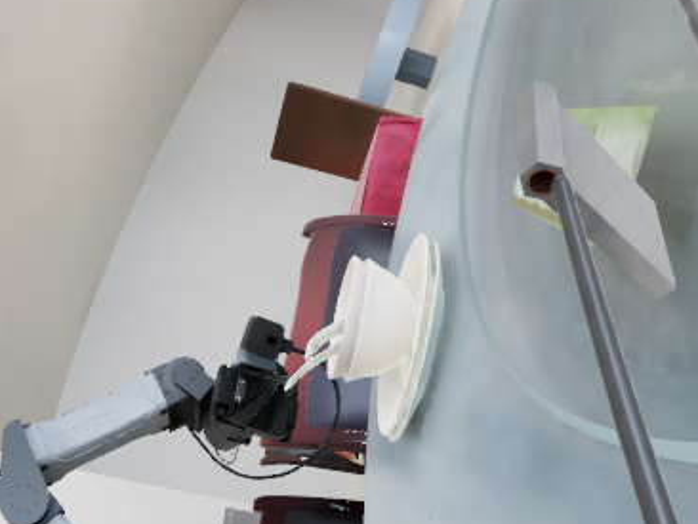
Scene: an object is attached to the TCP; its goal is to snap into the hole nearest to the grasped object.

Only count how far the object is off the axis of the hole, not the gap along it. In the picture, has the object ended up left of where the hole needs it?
No

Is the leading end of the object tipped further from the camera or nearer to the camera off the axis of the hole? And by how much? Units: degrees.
nearer, 10°

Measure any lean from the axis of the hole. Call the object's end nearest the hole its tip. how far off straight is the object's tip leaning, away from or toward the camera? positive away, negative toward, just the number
-10°

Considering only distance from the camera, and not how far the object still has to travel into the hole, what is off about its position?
It is too close to the camera

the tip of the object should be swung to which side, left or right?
right
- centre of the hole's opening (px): (543, 182)
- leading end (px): (559, 180)
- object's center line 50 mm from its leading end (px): (612, 365)
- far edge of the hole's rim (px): (544, 193)
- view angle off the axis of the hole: 36°
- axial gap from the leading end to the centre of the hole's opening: 1.2 mm
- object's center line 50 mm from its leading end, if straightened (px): (579, 345)
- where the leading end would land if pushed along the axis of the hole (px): (559, 176)
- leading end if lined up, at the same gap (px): (543, 185)
